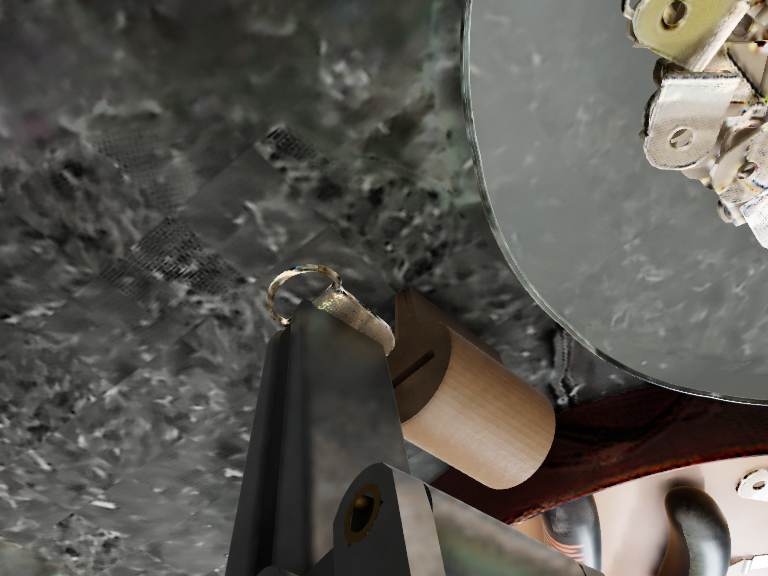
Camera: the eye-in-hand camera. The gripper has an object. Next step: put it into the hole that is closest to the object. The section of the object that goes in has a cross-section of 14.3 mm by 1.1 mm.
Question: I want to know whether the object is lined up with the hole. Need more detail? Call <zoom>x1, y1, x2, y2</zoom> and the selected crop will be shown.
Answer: <zoom>200, 230, 440, 470</zoom>
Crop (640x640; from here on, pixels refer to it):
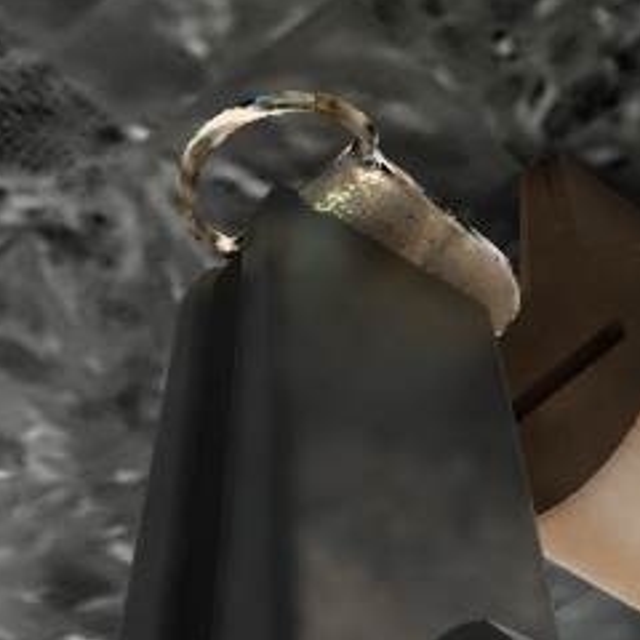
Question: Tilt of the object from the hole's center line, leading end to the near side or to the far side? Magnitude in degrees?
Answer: 1 degree to the near side
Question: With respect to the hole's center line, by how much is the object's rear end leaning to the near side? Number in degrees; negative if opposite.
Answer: -1
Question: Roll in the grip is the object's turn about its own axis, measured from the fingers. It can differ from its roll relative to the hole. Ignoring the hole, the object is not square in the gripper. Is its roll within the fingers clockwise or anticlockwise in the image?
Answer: Clockwise
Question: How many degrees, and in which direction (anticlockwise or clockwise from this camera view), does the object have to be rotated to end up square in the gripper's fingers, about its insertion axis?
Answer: 7°, anticlockwise
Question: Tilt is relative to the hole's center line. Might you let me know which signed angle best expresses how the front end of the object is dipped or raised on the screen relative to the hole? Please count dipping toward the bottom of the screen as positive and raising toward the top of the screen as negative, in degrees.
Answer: +5°
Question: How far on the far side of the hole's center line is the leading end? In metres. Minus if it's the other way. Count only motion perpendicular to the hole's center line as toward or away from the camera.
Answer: -0.0002
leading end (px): (486, 341)
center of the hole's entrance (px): (557, 378)
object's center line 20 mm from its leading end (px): (306, 201)
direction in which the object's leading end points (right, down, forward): [0.70, 0.59, 0.41]
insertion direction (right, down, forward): [0.74, 0.51, 0.44]
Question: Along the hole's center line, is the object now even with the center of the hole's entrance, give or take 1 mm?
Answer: no
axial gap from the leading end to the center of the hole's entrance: 0.0078 m
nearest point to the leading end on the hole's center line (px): (489, 334)
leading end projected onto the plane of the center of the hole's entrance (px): (555, 384)
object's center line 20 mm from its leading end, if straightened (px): (296, 220)
